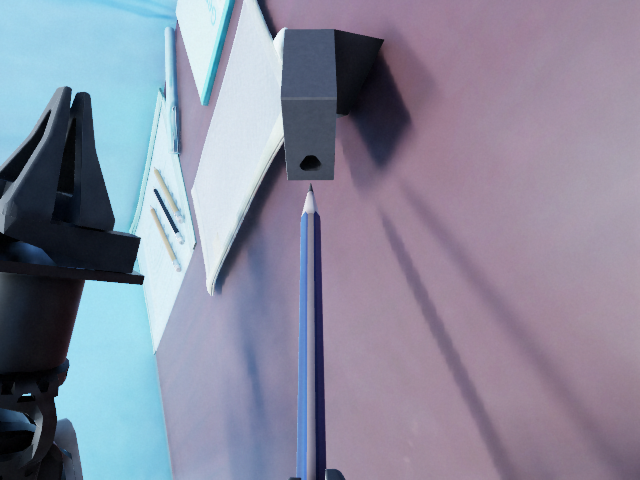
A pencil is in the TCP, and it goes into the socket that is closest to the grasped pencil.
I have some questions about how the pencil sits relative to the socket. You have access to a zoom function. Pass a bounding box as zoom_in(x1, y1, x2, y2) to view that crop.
zoom_in(240, 130, 370, 260)
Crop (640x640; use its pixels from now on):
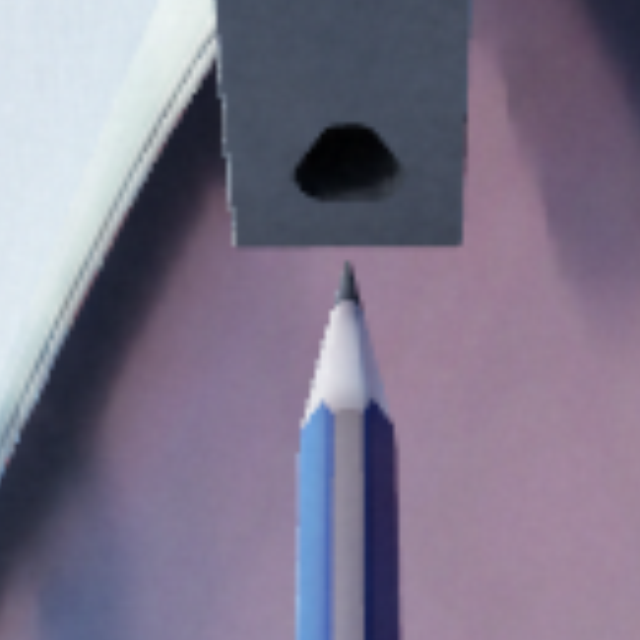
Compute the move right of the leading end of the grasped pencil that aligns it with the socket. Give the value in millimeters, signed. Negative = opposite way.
0.1
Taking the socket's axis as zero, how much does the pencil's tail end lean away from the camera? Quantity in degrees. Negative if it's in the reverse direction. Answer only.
-8
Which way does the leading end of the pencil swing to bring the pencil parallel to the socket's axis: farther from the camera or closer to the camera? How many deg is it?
8° closer
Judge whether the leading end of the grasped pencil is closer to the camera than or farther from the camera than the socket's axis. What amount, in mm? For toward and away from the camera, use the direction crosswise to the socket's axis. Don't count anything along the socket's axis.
4.7 mm farther
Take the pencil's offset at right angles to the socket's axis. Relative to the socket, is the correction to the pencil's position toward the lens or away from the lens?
Toward the lens
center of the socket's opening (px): [349, 167]
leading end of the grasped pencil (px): [347, 263]
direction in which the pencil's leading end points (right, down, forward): [-0.02, -0.73, 0.68]
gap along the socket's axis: 6.1 mm
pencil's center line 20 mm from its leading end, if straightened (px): [346, 464]
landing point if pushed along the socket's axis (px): [347, 207]
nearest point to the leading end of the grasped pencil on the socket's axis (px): [349, 224]
